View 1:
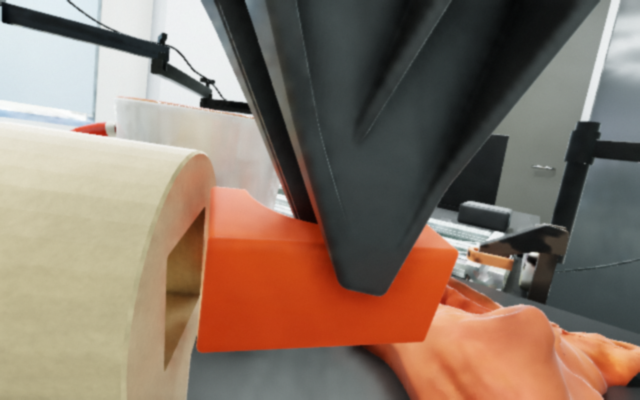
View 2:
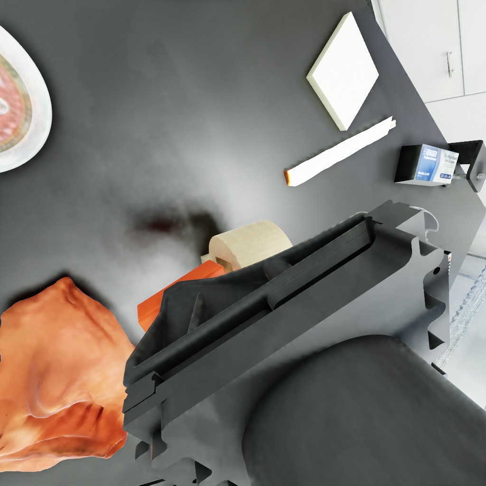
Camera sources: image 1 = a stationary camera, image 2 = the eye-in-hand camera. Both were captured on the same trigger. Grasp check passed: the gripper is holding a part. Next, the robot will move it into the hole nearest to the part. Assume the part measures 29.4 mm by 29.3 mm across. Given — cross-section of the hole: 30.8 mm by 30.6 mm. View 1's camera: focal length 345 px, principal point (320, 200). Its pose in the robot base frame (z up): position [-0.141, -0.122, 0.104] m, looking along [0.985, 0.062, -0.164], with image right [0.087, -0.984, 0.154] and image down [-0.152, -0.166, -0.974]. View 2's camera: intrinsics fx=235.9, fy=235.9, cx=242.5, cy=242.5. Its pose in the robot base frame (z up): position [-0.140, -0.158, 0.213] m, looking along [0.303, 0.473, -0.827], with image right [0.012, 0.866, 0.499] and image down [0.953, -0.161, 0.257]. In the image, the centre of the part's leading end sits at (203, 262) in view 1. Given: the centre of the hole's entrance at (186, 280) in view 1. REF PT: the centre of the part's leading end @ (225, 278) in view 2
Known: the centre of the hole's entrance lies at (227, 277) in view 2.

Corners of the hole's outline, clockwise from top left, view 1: (205, 205), (199, 295), (163, 374), (166, 257)
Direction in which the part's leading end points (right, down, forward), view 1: [-0.94, -0.09, -0.32]
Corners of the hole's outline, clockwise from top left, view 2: (214, 256), (230, 263), (241, 301), (224, 289)
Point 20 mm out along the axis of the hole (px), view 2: (203, 287)
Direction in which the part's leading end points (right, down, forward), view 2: [0.79, -0.51, 0.33]
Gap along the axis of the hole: 5 mm
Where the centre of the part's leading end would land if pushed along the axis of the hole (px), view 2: (230, 275)
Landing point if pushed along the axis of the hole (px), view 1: (183, 259)
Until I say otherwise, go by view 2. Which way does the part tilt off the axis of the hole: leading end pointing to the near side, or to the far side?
Near side
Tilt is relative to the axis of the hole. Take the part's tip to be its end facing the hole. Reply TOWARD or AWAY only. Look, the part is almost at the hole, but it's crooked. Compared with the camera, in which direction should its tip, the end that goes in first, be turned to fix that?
AWAY
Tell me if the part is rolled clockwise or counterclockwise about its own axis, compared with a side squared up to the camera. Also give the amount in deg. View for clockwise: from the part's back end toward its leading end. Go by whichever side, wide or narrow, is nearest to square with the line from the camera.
23 deg clockwise
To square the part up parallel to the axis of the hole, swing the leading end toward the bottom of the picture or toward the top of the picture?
Down
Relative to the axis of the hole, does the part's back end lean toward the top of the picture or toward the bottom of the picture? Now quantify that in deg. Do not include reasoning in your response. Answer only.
11 deg down
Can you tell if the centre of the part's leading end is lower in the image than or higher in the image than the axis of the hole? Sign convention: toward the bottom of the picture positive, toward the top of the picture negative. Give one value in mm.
0
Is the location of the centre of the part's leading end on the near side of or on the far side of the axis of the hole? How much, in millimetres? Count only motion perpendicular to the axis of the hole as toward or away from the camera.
9 mm to the near side
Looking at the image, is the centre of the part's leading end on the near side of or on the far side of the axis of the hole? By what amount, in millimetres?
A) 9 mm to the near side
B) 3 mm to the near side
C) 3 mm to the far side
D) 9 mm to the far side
A
